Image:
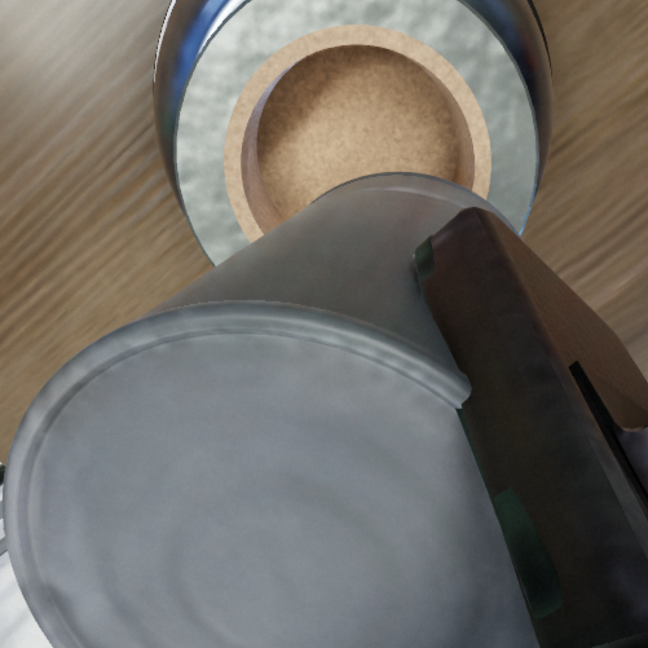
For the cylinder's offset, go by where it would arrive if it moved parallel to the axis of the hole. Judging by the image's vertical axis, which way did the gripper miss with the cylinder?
Down

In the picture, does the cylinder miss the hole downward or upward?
It misses downward in the picture.

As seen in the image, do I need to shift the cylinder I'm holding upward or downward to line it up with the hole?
upward

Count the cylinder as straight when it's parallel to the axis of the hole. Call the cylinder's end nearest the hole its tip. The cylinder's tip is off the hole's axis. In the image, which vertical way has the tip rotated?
Down

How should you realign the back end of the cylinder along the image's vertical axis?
Tilt it down

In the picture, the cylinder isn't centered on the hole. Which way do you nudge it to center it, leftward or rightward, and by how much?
Leftward, 6 mm

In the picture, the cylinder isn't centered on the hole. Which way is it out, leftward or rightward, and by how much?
Rightward, 6 mm

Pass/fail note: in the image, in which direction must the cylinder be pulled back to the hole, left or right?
Left

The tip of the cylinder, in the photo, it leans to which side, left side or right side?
right

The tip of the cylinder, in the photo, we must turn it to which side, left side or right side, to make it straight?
left
